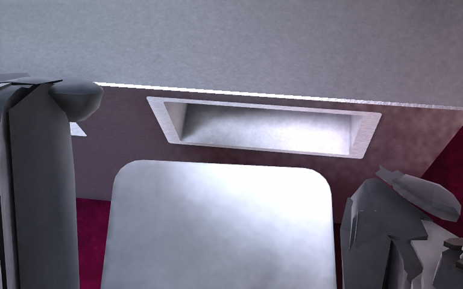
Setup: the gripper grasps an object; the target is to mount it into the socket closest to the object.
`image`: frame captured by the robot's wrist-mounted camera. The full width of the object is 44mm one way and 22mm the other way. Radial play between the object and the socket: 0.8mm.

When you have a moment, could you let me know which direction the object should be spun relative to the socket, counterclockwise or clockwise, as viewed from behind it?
Counterclockwise

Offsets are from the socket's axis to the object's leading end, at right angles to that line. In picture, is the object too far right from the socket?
No

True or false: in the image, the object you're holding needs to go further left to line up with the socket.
False

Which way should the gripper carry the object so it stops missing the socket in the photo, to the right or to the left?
It should carry it to the right.

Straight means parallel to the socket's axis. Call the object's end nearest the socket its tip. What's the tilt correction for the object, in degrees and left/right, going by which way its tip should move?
6° right

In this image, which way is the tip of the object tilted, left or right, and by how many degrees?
Left, 6 degrees

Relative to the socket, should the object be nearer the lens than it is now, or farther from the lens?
Farther
